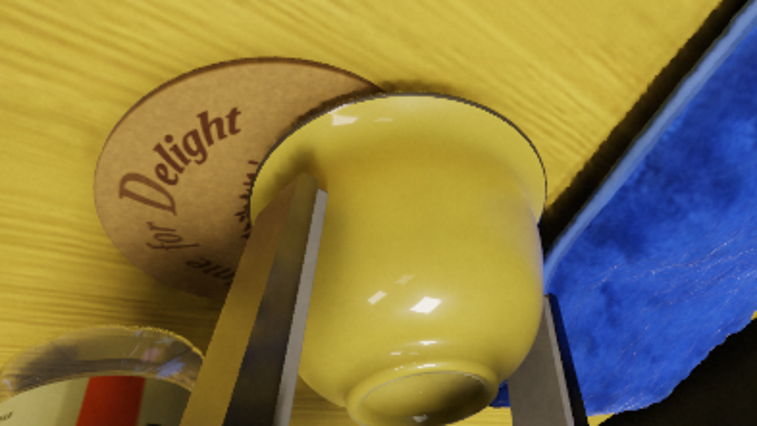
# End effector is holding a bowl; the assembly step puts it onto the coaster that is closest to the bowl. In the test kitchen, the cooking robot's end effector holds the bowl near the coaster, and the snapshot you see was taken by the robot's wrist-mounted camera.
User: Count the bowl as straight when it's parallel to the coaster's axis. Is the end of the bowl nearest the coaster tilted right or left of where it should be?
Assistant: right
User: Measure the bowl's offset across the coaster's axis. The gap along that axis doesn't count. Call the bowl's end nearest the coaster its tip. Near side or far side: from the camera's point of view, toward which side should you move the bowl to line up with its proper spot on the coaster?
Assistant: Near side
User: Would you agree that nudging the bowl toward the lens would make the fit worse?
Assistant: No
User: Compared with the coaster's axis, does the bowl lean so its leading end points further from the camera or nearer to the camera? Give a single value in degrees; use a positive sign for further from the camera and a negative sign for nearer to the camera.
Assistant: -1
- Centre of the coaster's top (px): (284, 207)
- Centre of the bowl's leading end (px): (403, 215)
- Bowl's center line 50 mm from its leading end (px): (422, 376)
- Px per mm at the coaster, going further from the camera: 2.4
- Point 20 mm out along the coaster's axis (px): (288, 258)
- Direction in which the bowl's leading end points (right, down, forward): [-0.14, -0.66, 0.74]
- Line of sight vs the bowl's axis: 48°
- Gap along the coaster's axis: 0.0098 m
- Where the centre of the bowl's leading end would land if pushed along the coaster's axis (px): (396, 195)
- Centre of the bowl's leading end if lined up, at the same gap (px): (286, 230)
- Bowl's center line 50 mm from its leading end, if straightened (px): (455, 366)
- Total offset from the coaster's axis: 0.0350 m
